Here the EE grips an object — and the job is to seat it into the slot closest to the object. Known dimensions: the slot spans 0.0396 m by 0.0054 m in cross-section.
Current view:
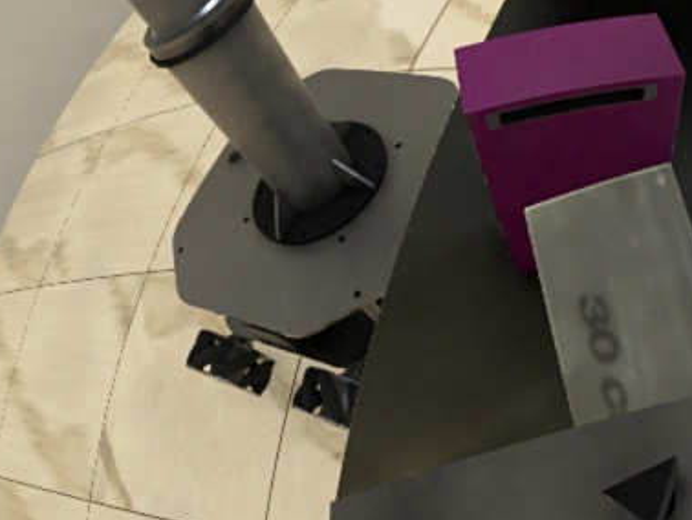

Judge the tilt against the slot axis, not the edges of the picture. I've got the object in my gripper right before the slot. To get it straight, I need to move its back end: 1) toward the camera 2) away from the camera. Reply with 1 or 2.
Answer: 1
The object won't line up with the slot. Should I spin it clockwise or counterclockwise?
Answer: Spin it 13.9° clockwise.
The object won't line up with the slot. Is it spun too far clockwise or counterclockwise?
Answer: It's spun 13.9° too far counterclockwise.
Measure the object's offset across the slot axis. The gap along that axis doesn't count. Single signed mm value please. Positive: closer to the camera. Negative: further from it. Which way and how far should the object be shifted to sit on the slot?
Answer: -4
